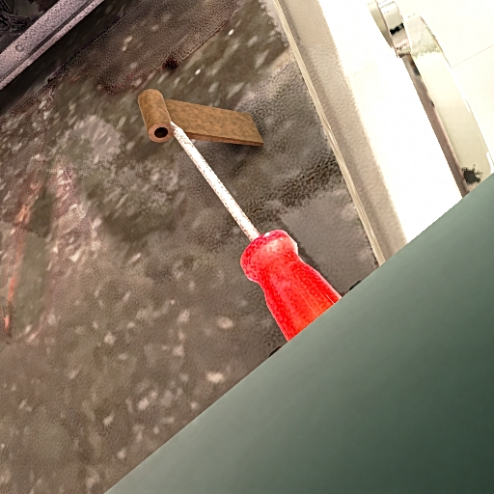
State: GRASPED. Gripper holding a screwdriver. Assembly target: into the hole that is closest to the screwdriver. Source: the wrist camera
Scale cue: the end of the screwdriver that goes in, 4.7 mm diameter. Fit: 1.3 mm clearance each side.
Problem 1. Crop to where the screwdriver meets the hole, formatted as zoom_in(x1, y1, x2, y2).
zoom_in(120, 80, 220, 180)
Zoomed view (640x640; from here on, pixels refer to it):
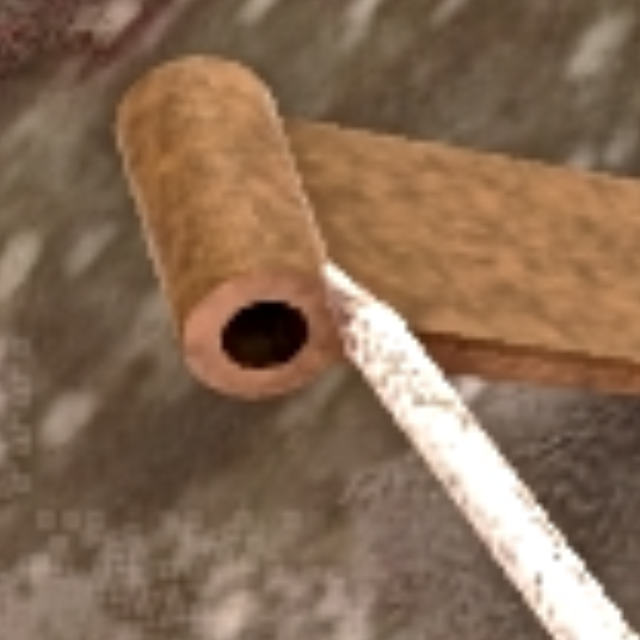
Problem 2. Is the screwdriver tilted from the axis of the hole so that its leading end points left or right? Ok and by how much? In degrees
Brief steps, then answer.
Leading end at [326, 271]
30 mm back along its center line: [491, 499]
If it were straight, that would be at [420, 543]
The difference has a component of 80.7 px right
At about 13.4 px/mm, that's 80.7 / 13.4 = 6.0 mm
Its rear end leans asin(6.0 / 30) = 12° that way, so its leading end points left
Final answer: Left, 12°
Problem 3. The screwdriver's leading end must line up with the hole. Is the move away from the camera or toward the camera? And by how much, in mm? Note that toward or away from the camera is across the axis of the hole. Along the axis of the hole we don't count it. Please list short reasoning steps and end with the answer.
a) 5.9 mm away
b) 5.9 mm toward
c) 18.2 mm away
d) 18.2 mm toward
Leading end at [326, 271], hole at [264, 335]
Gap along the axis ≈ 1.4 mm
Pushed straight in, it lands at [322, 260]
Its miss has a component of 55.0 px toward the camera
Scale that way ≈ 9.38 px/mm
Offset = 55.0 / 9.38 = 5.9 mm
Final answer: a
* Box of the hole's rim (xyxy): [220, 300, 309, 369]
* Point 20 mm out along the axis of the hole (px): [322, 511]
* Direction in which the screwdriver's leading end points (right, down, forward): [-0.50, -0.71, 0.51]
